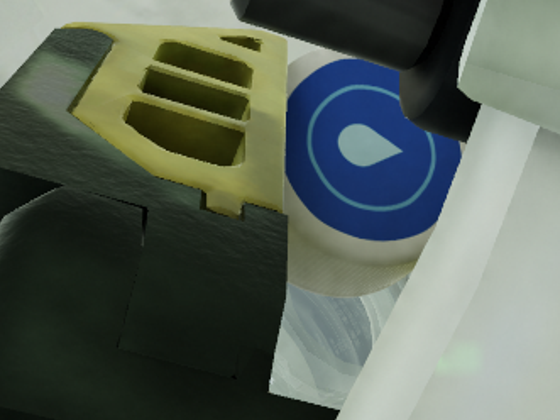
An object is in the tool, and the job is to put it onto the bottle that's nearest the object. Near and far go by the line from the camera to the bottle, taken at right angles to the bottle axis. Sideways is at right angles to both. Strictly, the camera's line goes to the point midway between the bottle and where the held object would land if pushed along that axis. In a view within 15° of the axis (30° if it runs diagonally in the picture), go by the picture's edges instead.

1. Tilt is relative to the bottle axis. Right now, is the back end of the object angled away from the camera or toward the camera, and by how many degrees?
Toward the camera, 7.2 degrees
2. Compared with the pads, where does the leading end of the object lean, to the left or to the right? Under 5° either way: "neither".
neither
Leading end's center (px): (334, 186)
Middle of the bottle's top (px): (366, 284)
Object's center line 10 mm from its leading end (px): (358, 161)
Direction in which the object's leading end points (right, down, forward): [-0.34, 0.42, 0.84]
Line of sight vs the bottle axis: 31.9°
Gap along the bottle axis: 3.6 mm
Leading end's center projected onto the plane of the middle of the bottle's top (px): (324, 196)
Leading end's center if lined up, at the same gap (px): (377, 275)
